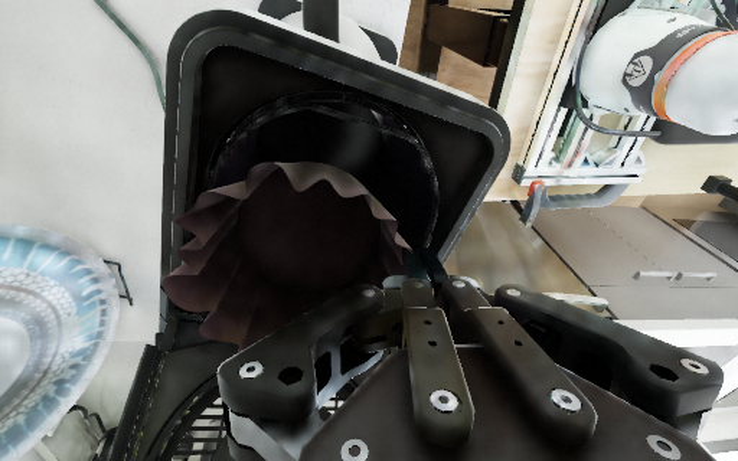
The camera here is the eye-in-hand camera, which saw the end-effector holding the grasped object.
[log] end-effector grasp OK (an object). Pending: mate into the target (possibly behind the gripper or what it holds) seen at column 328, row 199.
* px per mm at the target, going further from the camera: 1.3
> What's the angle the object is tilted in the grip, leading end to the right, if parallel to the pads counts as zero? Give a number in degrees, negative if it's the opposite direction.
-4
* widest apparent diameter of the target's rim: 215 px
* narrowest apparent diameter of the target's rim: 184 px
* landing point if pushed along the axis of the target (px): (310, 221)
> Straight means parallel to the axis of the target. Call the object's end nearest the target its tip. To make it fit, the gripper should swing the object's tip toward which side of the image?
Left
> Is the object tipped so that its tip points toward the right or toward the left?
Its tip points toward the right.
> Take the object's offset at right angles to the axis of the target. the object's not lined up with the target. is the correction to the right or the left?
to the right
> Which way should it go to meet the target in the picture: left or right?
Right
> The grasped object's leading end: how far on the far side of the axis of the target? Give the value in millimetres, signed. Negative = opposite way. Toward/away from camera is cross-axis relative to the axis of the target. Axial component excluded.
17
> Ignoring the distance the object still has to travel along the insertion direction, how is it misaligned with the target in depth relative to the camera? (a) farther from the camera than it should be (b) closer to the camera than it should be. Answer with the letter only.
a
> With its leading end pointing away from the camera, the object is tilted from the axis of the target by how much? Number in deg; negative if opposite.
13
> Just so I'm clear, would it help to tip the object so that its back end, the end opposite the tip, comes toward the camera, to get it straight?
No
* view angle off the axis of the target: 31°
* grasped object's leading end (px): (310, 232)
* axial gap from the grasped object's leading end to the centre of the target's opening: 11 mm
